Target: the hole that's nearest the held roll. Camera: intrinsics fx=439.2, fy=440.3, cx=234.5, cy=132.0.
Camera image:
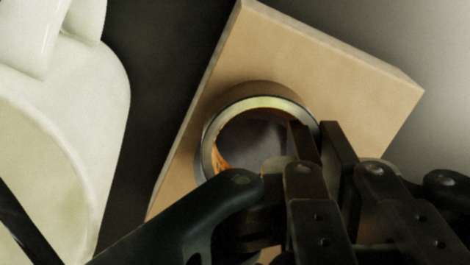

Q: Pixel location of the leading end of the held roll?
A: (257,133)
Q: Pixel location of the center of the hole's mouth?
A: (253,167)
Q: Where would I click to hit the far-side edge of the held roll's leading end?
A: (263,182)
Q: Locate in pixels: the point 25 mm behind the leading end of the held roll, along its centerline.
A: (261,154)
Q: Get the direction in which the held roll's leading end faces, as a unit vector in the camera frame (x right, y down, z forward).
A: [0.00, -0.33, 0.94]
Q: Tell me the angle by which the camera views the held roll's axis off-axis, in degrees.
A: 19 degrees
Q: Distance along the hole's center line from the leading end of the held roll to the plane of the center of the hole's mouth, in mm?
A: 4.8 mm
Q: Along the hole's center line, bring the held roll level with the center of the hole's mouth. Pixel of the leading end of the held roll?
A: (257,128)
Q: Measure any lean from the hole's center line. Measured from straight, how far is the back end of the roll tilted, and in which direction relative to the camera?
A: 5°, toward the camera
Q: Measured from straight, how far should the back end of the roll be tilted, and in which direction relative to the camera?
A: 5°, away from the camera
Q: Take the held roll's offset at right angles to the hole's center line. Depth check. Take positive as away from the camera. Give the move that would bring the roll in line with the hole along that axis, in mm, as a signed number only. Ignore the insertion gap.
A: +19.5
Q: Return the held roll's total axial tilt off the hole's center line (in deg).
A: 5 degrees
